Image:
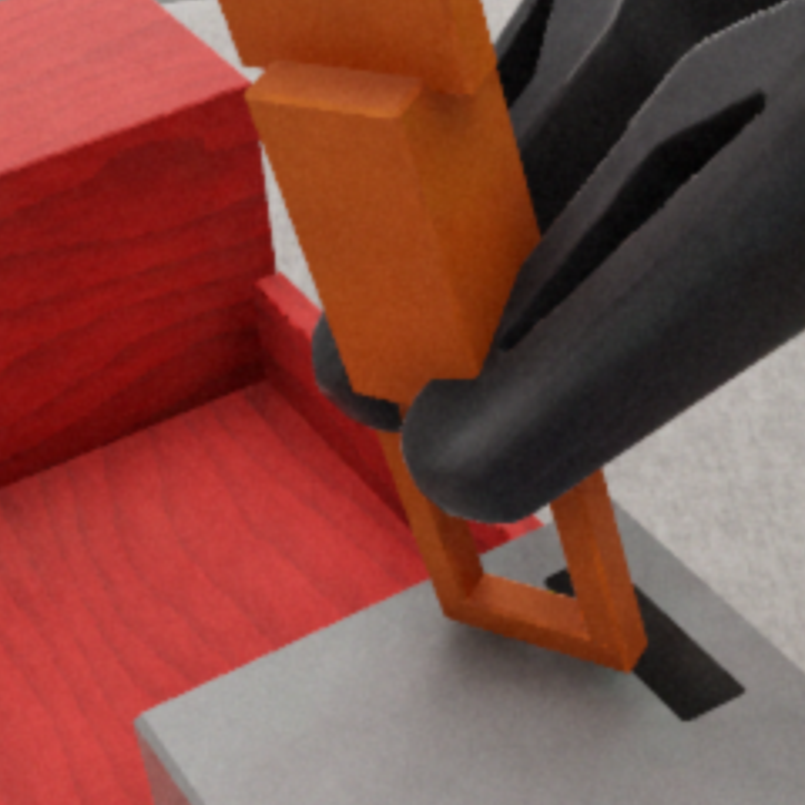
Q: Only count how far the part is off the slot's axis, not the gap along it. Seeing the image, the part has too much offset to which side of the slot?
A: The left
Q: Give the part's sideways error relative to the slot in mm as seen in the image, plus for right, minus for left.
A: -6.6 mm
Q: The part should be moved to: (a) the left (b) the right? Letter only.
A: b
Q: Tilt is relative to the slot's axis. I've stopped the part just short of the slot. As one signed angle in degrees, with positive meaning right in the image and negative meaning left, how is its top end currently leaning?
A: -10°
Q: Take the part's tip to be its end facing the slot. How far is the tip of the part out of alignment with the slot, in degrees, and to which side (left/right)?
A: 10 degrees, right
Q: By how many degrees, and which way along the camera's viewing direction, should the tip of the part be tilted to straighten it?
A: 5° toward the camera
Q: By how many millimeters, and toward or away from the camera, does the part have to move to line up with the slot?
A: 1.2 mm away from the camera.
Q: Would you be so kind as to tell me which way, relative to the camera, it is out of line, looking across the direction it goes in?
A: Toward the camera
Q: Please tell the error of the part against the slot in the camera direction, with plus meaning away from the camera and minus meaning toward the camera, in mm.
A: -1.2 mm
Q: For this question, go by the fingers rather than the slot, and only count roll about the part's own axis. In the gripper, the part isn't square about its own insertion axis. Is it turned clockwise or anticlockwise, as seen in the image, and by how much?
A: anticlockwise, 28°
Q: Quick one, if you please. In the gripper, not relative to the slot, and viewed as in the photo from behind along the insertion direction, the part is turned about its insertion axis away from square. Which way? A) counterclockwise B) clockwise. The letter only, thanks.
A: A
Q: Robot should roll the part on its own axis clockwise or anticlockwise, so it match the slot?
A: clockwise
